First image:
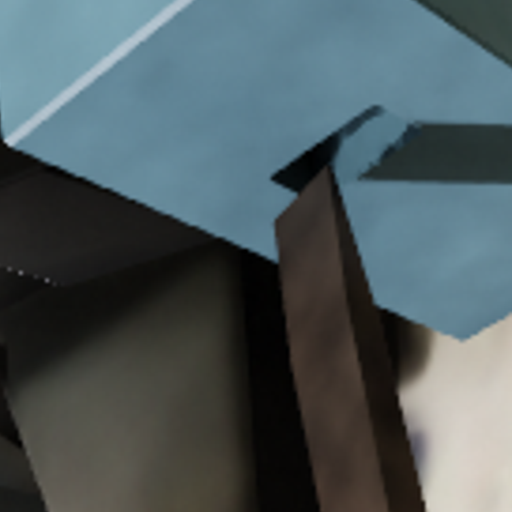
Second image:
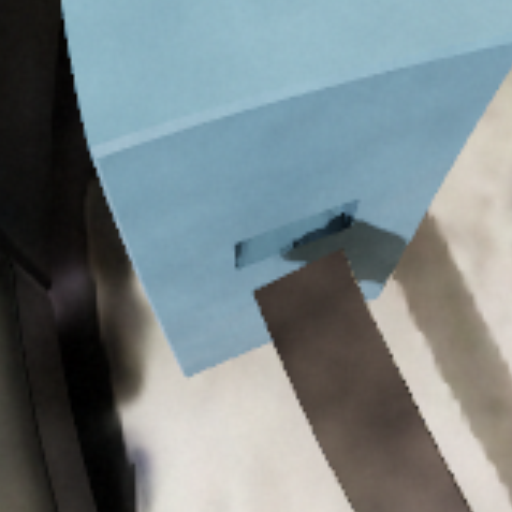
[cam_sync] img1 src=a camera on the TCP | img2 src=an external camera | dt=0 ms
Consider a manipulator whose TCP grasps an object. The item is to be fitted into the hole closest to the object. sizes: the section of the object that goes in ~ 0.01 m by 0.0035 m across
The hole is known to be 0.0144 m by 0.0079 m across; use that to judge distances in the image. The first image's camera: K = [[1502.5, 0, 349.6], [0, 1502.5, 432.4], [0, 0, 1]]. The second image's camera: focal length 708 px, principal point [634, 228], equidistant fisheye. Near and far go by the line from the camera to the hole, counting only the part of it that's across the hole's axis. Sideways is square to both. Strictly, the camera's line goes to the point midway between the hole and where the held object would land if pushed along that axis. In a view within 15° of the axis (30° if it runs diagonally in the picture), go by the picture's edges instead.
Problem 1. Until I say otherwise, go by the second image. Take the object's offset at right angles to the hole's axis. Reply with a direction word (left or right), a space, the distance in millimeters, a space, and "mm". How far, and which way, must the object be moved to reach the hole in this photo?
right 1.3 mm

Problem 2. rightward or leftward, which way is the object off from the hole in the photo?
leftward

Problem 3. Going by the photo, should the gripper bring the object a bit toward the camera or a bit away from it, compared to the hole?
A bit away from the camera, 5.7 mm.

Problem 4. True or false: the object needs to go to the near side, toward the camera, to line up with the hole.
False

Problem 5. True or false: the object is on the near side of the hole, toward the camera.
True
